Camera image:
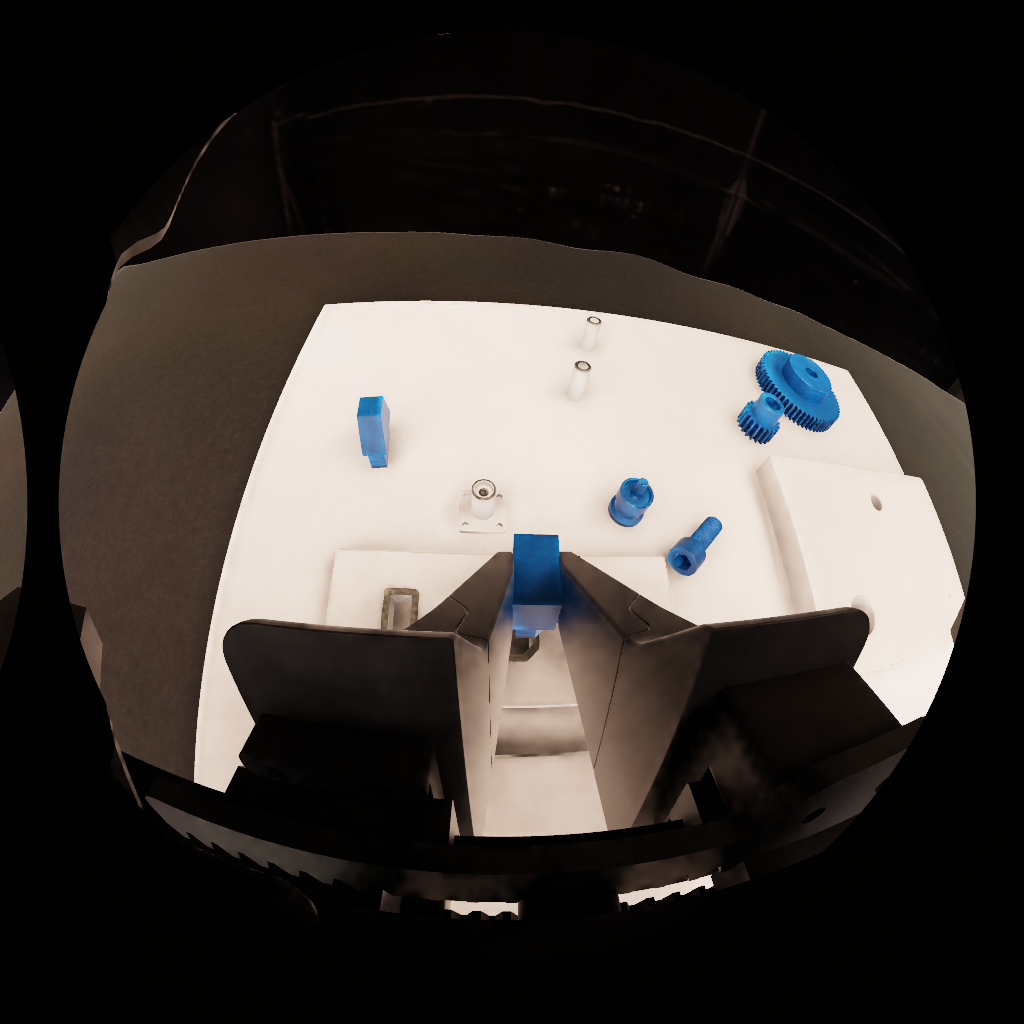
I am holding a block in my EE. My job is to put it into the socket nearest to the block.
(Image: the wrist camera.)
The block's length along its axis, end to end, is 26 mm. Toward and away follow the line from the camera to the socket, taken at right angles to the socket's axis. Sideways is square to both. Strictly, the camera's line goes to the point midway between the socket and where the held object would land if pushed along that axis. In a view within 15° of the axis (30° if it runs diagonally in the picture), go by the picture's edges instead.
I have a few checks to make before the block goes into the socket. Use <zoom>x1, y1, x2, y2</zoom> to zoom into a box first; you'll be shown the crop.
<zoom>440, 560, 600, 720</zoom>
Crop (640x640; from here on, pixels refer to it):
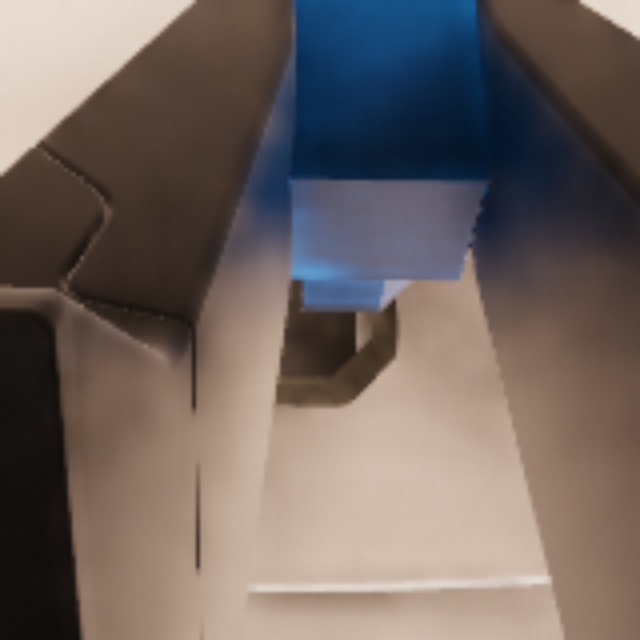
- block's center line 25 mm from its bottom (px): [385, 35]
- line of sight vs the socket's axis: 15°
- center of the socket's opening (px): [308, 263]
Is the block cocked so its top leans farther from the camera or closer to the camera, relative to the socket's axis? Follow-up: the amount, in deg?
farther, 7°
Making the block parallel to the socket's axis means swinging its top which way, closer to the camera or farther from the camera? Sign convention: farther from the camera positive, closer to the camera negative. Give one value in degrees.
-7
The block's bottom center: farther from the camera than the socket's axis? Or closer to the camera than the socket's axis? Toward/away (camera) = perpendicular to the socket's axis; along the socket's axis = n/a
farther
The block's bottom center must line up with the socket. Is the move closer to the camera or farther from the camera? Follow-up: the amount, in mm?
closer, 4.2 mm
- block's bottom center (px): [362, 205]
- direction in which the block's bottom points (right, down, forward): [-0.02, 0.63, 0.78]
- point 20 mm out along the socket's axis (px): [337, 194]
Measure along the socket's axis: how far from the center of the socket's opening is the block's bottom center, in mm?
Unclear from nearly end-on: probably 0 to 11 mm. A side view would help.
